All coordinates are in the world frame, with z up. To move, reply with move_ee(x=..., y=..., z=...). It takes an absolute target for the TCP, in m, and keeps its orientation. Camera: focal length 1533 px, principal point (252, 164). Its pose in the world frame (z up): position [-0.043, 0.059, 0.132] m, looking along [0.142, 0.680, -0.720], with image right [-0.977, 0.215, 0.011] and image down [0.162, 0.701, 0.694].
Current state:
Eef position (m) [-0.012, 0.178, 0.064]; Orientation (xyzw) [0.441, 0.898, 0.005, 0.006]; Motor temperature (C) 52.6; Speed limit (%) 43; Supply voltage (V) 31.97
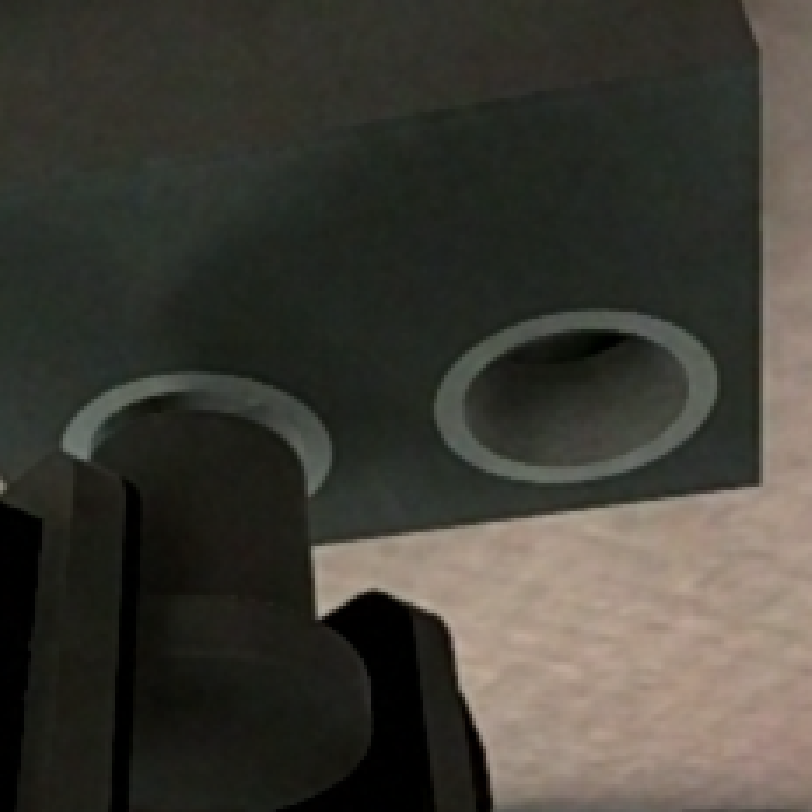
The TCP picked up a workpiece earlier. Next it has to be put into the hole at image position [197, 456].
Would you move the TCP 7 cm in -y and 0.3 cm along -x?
move_ee(x=-0.015, y=0.108, z=0.064)
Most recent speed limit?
43%
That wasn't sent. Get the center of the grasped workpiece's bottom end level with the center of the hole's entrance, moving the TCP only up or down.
move_ee(x=-0.012, y=0.178, z=0.052)
